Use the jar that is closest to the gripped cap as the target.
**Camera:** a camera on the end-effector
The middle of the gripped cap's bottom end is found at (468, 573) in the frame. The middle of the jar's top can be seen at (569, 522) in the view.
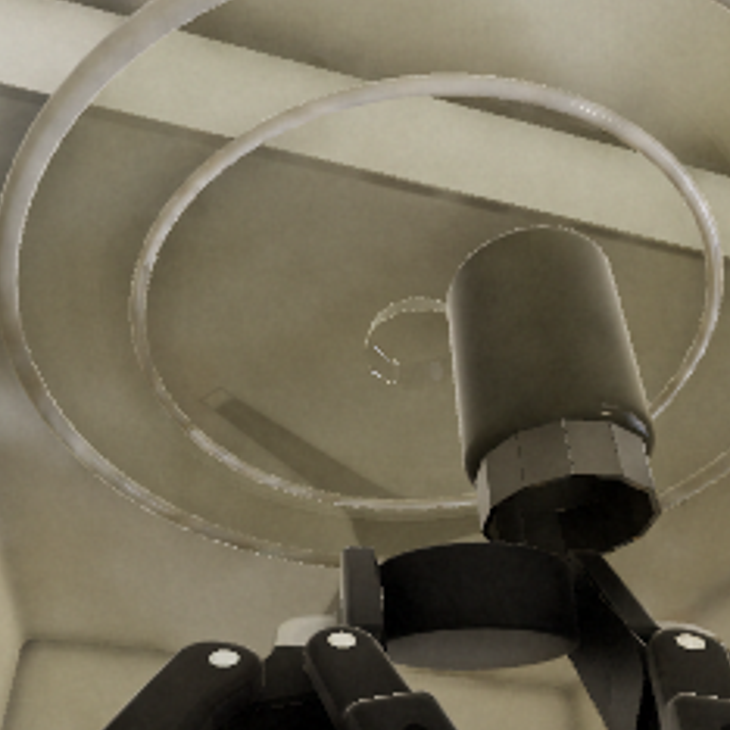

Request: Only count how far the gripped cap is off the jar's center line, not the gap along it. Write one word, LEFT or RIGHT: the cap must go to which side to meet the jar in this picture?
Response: RIGHT
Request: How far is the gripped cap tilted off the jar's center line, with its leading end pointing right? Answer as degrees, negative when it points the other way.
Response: 2.9
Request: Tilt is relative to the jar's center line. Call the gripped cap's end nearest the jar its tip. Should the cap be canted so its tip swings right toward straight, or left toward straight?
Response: Left
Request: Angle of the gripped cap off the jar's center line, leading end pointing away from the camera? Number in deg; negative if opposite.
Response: -8.8
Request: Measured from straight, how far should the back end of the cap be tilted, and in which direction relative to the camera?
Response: 8.8°, toward the camera
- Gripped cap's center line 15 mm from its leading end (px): (472, 642)
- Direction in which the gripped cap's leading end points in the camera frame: [0.01, -0.92, 0.40]
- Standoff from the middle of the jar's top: 8 mm
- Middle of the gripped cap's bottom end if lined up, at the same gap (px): (576, 556)
